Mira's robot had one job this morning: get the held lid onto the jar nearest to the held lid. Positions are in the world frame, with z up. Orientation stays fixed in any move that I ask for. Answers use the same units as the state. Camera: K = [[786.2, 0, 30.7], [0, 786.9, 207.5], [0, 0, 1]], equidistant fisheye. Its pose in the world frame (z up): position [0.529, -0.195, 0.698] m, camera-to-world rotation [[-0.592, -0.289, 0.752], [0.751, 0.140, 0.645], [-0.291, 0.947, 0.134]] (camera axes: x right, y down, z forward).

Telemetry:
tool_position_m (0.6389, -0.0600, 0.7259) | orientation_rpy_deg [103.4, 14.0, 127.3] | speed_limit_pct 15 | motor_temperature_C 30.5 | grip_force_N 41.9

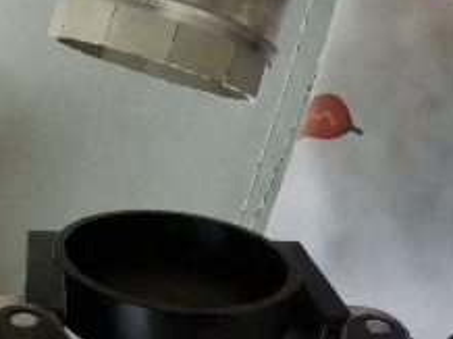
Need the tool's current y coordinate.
-0.0600
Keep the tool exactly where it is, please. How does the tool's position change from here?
(0.0000, 0.0000, 0.0000)
